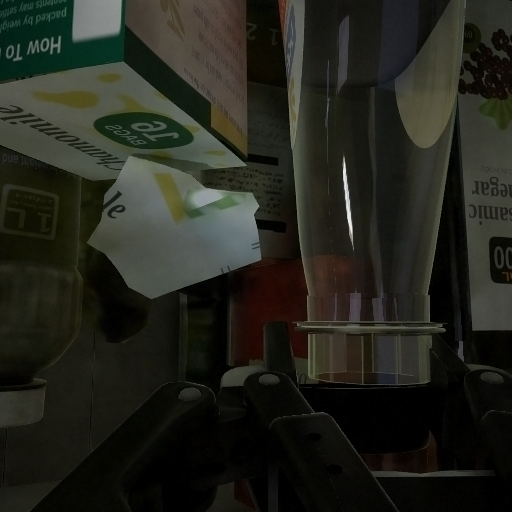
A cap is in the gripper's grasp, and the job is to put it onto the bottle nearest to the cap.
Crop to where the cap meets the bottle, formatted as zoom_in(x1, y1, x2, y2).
zoom_in(220, 270, 460, 510)
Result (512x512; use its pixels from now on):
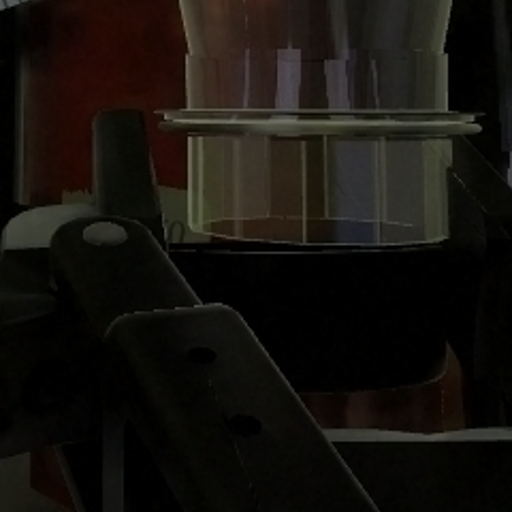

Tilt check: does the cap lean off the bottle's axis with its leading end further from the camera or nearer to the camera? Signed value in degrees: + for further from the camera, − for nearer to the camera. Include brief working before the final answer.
Leading end at (285,244)
10 mm back along its center line: (289,322)
If it were straight, that would be at (286,321)
The difference has a component of 1.1 px nearer to the camera
At about 1.39 px/mm, that's 1.1 / 1.39 = 0.8 mm
Its back end leans asin(0.8 / 10) = 5° that way, so its leading end points further from the camera
Answer: +5

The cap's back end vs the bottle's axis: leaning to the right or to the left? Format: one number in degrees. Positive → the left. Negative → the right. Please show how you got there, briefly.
Leading end at (285,244)
10 mm back along its center line: (289,322)
If it were straight, that would be at (286,321)
The difference has a component of 2.5 px to the right
At about 7.63 px/mm, that's 2.5 / 7.63 = 0.3 mm
Its back end leans asin(0.3 / 10) = 2° that way, so its leading end points to the left
Answer: -2

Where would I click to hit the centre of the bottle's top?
(316,229)

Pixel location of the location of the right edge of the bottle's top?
(451,234)

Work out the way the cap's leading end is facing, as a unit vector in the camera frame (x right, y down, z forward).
[-0.01, -0.98, 0.20]

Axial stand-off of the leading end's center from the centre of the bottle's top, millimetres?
2.2 mm

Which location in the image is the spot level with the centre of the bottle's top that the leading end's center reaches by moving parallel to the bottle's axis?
(285,228)
